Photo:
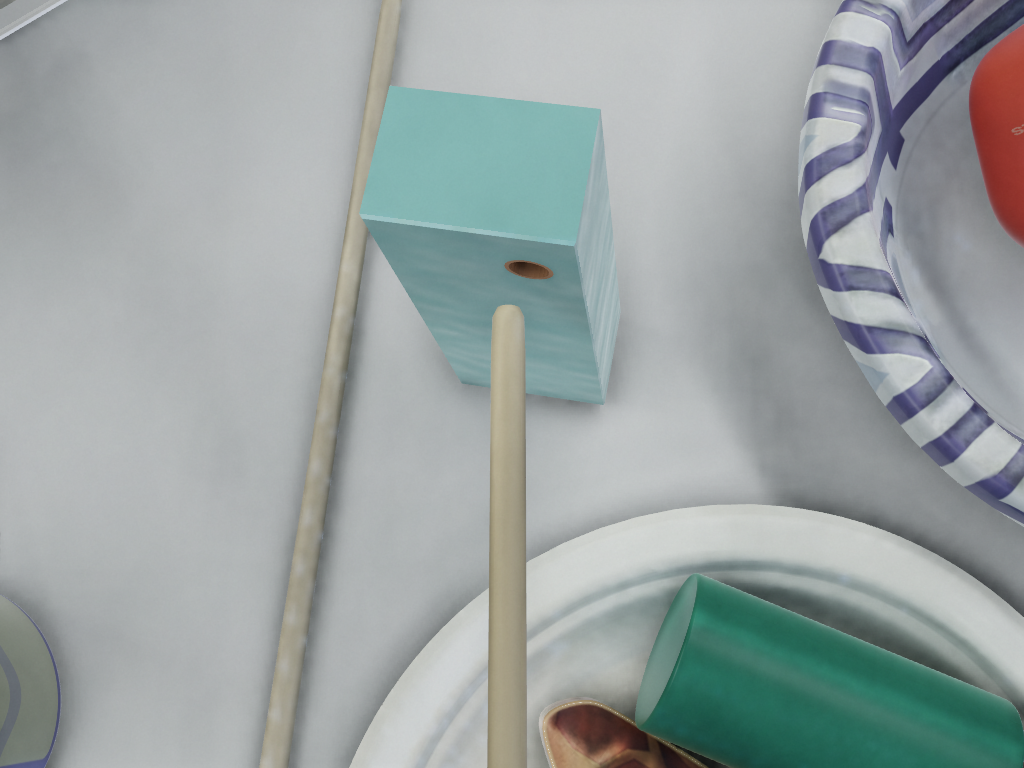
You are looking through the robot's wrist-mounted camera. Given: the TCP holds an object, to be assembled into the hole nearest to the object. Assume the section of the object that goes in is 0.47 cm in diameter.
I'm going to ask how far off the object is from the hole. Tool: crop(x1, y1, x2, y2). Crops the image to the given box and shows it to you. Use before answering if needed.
crop(360, 210, 680, 530)
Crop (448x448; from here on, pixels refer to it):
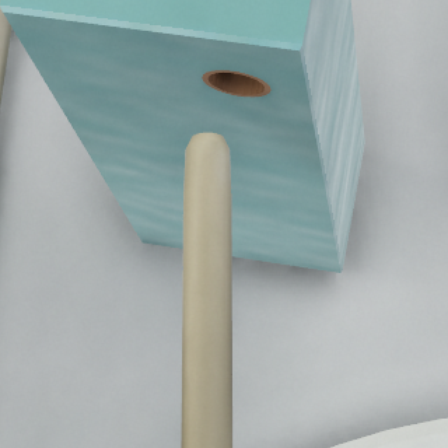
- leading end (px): (207,138)
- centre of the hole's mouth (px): (236,83)
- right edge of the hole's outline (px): (264,89)
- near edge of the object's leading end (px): (208,130)
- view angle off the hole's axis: 70°
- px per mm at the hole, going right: 9.8
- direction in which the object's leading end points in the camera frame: [0.00, -0.95, 0.32]
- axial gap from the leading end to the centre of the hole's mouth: 7 mm
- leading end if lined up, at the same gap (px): (223,150)
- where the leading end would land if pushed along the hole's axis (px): (221,71)

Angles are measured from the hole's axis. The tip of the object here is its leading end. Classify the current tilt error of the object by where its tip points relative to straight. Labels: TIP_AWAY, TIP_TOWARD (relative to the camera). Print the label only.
TIP_AWAY

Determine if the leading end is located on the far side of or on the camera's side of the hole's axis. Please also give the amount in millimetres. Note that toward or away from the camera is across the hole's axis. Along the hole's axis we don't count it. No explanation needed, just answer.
camera's side, 3 mm

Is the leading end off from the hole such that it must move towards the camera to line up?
no

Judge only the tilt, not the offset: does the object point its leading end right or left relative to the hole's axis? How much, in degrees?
left, 10°

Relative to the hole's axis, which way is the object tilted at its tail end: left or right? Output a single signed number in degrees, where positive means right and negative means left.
10
